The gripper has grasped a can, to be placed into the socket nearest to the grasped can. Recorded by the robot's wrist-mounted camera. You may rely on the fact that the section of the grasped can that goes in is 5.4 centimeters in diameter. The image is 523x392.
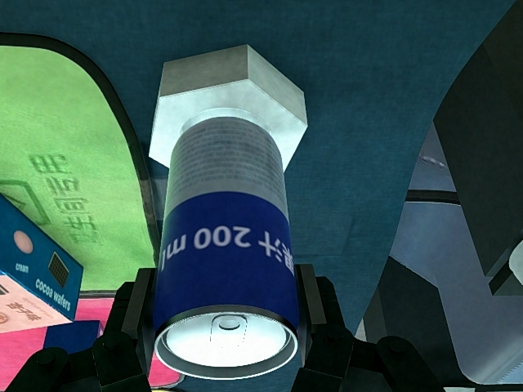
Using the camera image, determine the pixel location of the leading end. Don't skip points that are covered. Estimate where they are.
[226, 153]
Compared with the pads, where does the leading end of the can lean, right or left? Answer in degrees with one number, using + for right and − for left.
0
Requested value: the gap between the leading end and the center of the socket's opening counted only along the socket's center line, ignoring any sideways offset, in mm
34.5 mm
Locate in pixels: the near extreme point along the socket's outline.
[226, 107]
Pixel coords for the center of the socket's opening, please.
[226, 142]
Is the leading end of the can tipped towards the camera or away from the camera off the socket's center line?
away
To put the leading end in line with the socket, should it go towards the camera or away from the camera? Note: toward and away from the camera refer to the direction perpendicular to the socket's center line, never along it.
away
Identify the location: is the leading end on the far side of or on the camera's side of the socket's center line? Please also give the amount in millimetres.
camera's side, 29.1 mm
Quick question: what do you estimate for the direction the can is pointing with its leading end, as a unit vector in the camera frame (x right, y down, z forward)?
[-0.04, -0.73, 0.68]
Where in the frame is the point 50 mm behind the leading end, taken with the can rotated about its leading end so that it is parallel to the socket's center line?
[225, 238]
